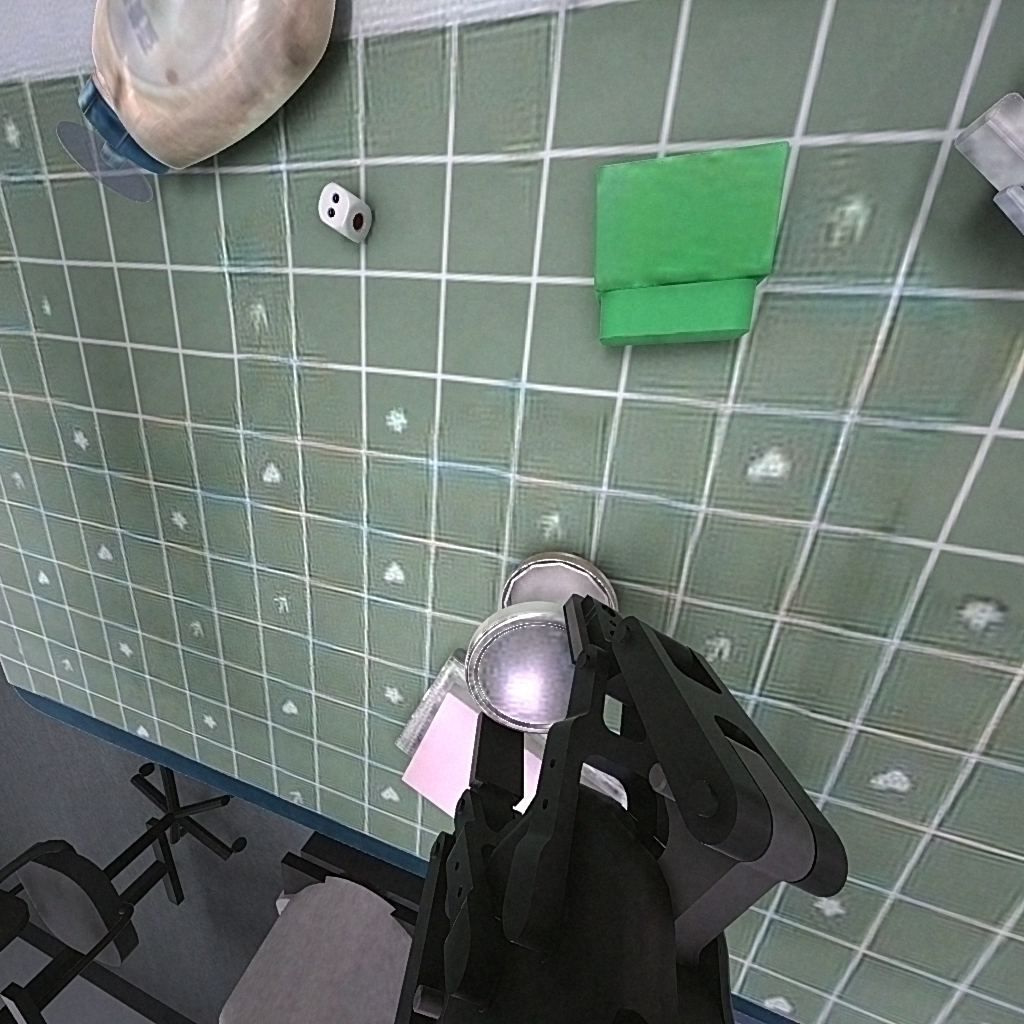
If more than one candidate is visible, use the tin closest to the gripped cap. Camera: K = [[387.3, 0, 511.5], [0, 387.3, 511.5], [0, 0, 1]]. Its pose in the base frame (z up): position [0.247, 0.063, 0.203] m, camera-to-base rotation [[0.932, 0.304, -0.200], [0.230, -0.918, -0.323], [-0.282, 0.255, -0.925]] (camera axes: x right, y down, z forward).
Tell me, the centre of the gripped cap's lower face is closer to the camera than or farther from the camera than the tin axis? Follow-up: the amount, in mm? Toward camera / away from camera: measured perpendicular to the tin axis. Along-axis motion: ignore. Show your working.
Leading end at (539, 663), tin at (555, 613)
Gap along the axis ≈ 39.5 mm
Pushed straight on, it lands at (554, 619)
Its miss has a component of 6.3 px farther from the camera
Scale that way ≈ 1.58 px/mm
Offset = 6.3 / 1.58 = 4.0 mm
=> 4.0 mm farther

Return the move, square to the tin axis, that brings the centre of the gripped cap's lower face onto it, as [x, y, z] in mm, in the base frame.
[-0.5, 4.0, 0.0]

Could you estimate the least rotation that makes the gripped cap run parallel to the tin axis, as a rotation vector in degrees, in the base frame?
[-1, -14, 0]

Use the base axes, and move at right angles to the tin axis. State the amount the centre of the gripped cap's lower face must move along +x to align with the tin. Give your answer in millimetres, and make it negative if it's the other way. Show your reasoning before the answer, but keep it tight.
Move right ≈ -0.6 mm, along [1.00, -0.03, 0.00]
Move farther from the camera ≈ -4.0 mm, along [-0.03, -1.00, 0.00]
x: -0.6 × 1.0 + -4.0 × -0.03 = -0.5 mm
=> -0.5

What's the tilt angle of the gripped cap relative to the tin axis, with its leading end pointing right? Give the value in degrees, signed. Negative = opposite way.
-14

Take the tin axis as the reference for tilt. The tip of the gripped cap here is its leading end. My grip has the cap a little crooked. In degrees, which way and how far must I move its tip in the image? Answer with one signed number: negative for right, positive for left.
-14°

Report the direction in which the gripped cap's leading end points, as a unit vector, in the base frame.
[-0.24, 0.01, -0.97]
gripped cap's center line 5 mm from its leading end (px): (539, 671)
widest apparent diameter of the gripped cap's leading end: 146 px
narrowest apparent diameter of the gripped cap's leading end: 118 px
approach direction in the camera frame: [0.28, -0.25, 0.93]
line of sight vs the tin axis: 31°
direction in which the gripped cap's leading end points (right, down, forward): [0.05, -0.33, 0.94]
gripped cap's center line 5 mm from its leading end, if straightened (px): (536, 670)
